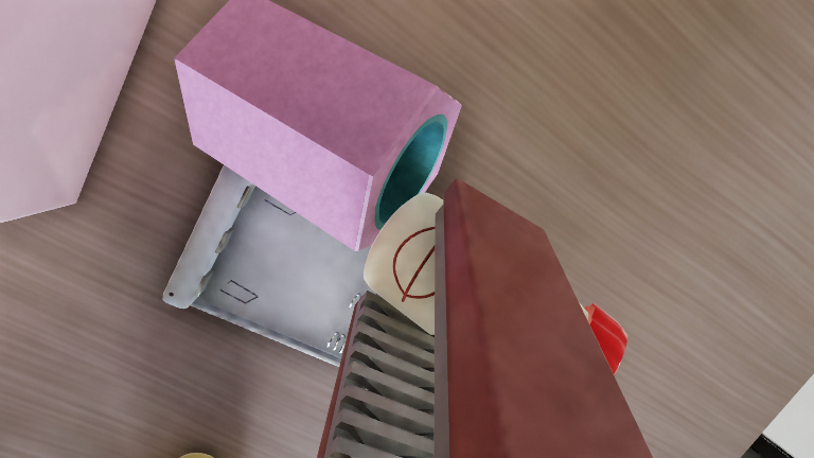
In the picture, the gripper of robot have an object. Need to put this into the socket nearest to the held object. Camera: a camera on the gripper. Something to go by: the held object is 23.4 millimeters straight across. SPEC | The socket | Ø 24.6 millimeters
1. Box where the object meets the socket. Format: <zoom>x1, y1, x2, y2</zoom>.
<zoom>150, 58, 550, 458</zoom>
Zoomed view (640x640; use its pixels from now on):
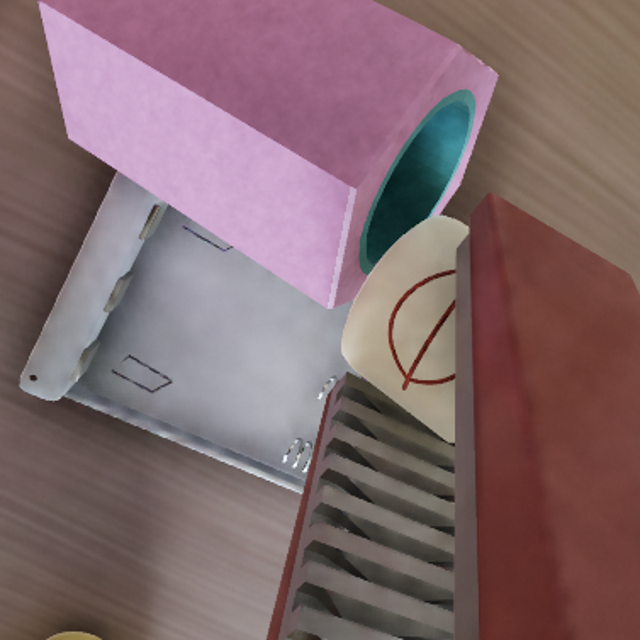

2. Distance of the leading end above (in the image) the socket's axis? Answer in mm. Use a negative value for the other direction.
-13

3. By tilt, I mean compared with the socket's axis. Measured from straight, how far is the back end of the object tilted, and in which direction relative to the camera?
4°, toward the camera

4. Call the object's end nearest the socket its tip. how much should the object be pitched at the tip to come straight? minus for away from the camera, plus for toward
+4°

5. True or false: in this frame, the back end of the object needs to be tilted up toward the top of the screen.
True

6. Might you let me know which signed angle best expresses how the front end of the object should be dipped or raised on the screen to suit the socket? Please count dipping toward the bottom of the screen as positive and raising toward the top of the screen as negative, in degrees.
+2°

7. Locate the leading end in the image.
(391, 284)

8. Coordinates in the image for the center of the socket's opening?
(419, 186)

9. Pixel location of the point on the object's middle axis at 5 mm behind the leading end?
(422, 305)

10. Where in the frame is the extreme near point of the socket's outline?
(397, 163)

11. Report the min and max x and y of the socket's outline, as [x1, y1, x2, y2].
[366, 100, 469, 265]

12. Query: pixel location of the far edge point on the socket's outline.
(436, 203)

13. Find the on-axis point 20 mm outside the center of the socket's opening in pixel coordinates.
(553, 263)

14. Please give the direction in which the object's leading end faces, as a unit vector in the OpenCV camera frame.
[-0.79, -0.54, 0.29]

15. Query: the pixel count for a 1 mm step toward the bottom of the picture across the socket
7.6

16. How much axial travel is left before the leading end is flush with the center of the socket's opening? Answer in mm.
4 mm

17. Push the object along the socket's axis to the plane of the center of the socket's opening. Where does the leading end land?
(367, 269)

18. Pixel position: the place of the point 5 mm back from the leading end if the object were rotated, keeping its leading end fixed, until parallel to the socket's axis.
(423, 304)
